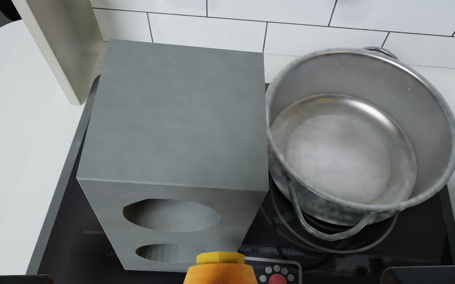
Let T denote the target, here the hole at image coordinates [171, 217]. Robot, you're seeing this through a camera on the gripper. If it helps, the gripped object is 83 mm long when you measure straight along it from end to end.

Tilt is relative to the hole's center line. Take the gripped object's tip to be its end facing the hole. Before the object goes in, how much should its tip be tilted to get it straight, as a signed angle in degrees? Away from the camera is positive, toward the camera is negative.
+5°
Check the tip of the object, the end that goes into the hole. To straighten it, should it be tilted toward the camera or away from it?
Away from it
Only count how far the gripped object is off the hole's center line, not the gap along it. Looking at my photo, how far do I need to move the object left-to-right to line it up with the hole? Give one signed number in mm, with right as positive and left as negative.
-20.2 mm
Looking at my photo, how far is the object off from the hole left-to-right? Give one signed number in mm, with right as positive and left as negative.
+20.2 mm
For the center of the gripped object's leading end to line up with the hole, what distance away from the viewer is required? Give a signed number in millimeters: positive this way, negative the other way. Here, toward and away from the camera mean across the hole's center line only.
-5.4
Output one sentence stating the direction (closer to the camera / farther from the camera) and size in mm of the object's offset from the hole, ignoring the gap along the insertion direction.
The object is 5.4 mm farther from the camera.
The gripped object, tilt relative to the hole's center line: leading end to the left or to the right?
Left
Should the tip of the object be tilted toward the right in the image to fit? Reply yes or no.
yes
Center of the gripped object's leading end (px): (220, 255)
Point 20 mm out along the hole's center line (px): (166, 268)
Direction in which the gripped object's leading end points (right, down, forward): [0.00, -0.90, 0.43]
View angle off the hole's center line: 71°
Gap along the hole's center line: 12.8 mm
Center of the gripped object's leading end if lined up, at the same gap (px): (168, 249)
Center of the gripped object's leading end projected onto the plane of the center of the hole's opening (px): (221, 223)
